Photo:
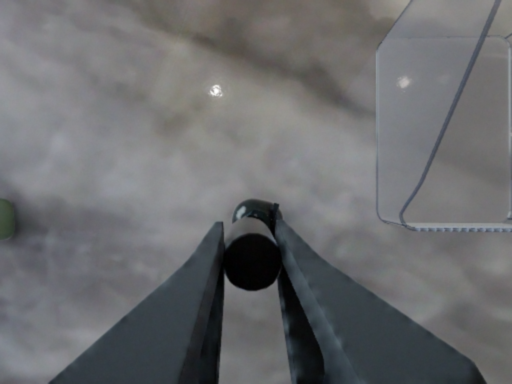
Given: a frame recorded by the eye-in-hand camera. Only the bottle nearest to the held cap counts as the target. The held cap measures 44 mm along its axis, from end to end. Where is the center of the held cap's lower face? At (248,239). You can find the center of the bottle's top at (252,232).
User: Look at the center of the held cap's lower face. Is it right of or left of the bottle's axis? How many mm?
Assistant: 1 mm left
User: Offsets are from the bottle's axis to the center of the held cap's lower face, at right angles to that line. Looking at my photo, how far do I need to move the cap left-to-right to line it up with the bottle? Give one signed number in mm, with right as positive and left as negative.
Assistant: +1 mm
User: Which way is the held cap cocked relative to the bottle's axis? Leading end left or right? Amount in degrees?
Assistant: 6 degrees left
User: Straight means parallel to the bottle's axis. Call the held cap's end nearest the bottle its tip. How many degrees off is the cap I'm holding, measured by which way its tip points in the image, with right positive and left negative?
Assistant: -6°
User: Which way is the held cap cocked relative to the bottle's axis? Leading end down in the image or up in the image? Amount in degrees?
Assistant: 1 degree up
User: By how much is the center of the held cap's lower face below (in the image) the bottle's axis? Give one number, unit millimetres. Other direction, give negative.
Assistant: 3
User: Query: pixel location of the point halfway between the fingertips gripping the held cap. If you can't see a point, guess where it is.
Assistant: (249,233)
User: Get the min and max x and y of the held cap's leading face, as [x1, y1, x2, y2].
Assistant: [225, 217, 271, 262]
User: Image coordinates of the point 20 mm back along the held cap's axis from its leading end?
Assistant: (250,248)
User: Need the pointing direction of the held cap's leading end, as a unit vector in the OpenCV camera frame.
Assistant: [-0.05, -0.01, 1.00]
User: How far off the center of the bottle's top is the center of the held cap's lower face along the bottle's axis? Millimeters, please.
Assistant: Hard to tell from nearly end-on: about 0 to 14 mm. A side view would help.
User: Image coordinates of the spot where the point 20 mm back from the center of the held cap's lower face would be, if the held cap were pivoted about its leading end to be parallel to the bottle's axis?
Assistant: (244,247)
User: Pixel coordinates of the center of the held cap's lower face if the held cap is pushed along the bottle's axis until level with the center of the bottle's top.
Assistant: (249,238)
